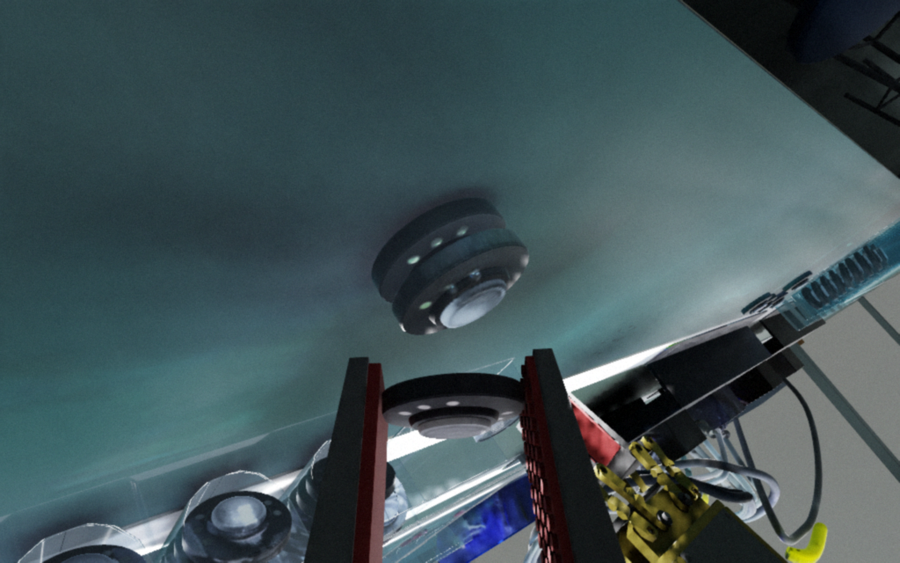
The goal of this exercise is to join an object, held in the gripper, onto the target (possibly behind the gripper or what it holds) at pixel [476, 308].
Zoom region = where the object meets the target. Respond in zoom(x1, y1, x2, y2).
zoom(320, 220, 630, 530)
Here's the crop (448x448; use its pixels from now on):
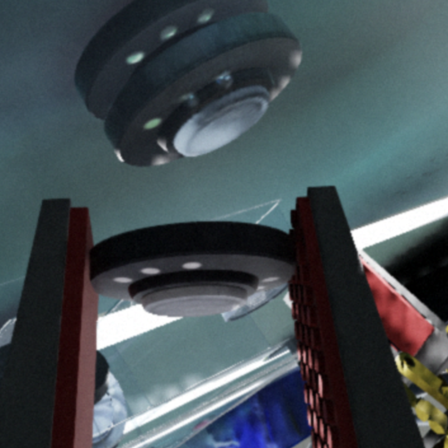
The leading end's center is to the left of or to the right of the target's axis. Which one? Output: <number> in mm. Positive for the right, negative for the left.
-16.0
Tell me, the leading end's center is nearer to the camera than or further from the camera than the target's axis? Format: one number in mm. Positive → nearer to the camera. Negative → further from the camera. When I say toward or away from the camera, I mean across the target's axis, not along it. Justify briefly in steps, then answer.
Leading end at [191, 250], target at [226, 127]
Gap along the axis ≈ 11.9 mm
Pushed straight on, it lands at [158, 193]
Its miss has a component of 21.2 px further from the camera
Scale that way ≈ 1.77 px/mm
Offset = 21.2 / 1.77 = 12.0 mm
Final answer: -12.0
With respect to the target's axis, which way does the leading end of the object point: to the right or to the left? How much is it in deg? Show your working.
Leading end at [191, 250]
10 mm back along its center line: [195, 309]
If it were straight, that would be at [220, 301]
The difference has a component of 25.6 px to the left
At about 5.93 px/mm, that's 25.6 / 5.93 = 4.3 mm
Its back end leans asin(4.3 / 10) = 25° that way, so its leading end points to the right
Final answer: 25° right
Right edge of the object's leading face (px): [295, 239]
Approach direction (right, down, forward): [-0.49, -0.79, 0.37]
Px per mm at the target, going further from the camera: 1.9
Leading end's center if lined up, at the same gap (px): [263, 186]
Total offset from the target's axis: 20.0 mm
